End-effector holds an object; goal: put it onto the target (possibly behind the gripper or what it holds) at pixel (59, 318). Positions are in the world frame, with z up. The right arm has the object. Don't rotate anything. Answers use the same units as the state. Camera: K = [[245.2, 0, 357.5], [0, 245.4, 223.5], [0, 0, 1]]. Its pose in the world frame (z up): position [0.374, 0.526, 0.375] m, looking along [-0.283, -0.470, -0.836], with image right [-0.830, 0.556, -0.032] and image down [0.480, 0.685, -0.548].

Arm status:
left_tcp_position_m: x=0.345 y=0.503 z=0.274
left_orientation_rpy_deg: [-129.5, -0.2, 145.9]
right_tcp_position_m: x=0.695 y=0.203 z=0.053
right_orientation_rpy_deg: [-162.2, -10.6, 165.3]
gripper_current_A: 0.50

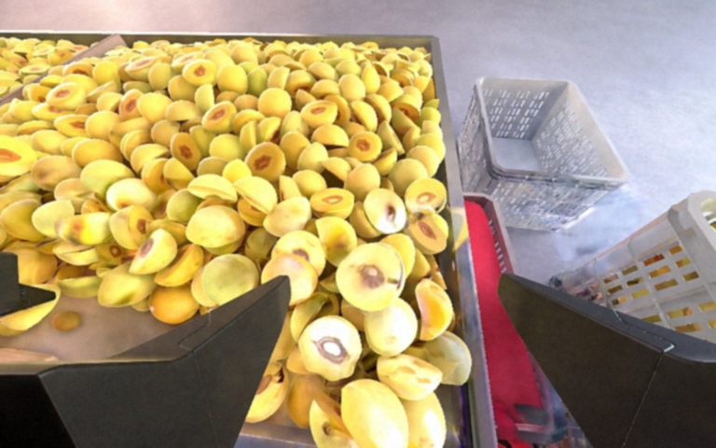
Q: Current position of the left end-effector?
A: x=0.345 y=0.503 z=0.274
